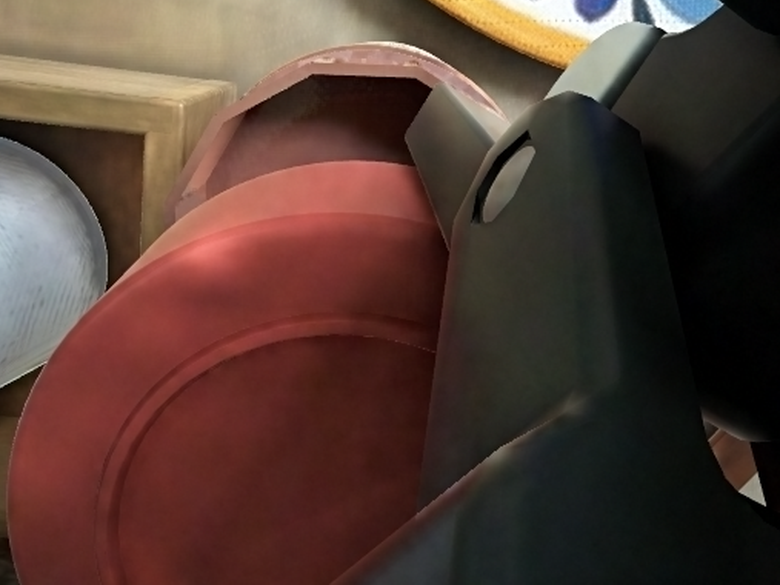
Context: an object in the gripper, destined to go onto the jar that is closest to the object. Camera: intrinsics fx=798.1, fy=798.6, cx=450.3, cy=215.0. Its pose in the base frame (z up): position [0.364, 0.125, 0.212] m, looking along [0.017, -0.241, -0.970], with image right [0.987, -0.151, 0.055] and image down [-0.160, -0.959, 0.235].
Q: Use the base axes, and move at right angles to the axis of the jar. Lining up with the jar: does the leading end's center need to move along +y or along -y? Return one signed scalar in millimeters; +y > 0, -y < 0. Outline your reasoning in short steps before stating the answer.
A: Move right ≈ -2.6 mm, along [0.95, -0.30, 0.00]
Move to the far side ≈ -11.7 mm, along [-0.30, -0.95, 0.00]
y: -2.6 × -0.3 + -11.7 × -0.95 = 11.9 mm
Answer: +11.9

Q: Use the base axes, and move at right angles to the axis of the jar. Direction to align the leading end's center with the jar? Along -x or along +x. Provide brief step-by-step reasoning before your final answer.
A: Move right ≈ -2.6 mm, along [0.95, -0.30, 0.00]
Move to the far side ≈ -11.7 mm, along [-0.30, -0.95, 0.00]
x: -2.6 × 0.95 + -11.7 × -0.3 = 1.0 mm
Answer: +x

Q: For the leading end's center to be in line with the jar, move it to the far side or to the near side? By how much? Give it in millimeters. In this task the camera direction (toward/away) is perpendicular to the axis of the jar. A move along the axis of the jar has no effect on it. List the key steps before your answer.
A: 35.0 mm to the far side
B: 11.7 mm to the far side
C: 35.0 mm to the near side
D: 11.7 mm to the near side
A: Leading end at (362, 423), jar at (361, 259)
Gap along the axis ≈ 20.1 mm
Pushed straight on, it lands at (370, 348)
Its miss has a component of 86.3 px to the far side
Scale that way ≈ 7.4 px/mm
Offset = 86.3 / 7.4 = 11.7 mm
Answer: D

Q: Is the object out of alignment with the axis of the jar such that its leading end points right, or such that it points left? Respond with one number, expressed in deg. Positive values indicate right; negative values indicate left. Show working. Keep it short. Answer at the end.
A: Leading end at (362, 423)
20 mm back along its center line: (346, 547)
If it were straight, that would be at (349, 544)
The difference has a component of 2.7 px left
At about 12.38 px/mm, that's 2.7 / 12.38 = 0.2 mm
Its rear end leans asin(0.2 / 20) = 1° that way, so its leading end points right
Answer: +1

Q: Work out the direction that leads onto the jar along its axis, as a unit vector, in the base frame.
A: [0.00, 0.00, -1.00]

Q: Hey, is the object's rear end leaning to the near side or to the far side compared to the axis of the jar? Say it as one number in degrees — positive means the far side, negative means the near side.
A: +1

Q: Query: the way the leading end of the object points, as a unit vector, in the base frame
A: [0.02, 0.01, -1.00]

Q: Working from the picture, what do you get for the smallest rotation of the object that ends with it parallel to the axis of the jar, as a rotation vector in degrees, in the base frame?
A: [-1, 1, 0]

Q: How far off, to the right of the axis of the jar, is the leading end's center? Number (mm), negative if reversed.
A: +2.6

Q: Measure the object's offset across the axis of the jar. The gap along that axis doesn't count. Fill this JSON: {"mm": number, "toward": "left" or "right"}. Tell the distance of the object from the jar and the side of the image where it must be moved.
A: {"mm": 2.6, "toward": "left"}
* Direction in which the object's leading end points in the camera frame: [-0.04, -0.25, 0.97]
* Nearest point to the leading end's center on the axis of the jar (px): (351, 317)
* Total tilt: 1°
